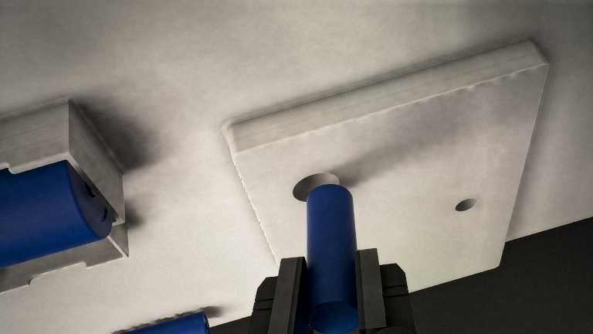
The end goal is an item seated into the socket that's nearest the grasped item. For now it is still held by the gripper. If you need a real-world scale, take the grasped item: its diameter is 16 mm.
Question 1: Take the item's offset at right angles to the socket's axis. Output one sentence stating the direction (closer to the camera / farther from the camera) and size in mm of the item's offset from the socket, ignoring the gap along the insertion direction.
The item is 1 mm closer to the camera.
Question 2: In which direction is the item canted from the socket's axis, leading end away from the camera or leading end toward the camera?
away
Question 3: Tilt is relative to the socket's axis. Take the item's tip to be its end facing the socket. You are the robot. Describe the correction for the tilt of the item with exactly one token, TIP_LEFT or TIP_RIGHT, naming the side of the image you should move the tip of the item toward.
TIP_LEFT
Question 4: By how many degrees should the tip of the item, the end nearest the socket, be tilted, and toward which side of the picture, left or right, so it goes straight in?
11° to the left
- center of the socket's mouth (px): (316, 188)
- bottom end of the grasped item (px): (329, 200)
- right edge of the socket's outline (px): (339, 181)
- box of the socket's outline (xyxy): [293, 173, 339, 201]
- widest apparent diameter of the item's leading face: 46 px
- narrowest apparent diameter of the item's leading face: 33 px
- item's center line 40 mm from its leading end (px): (333, 294)
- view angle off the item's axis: 44 degrees
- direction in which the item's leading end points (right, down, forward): [0.01, -0.65, 0.76]
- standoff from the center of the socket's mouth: 7 mm
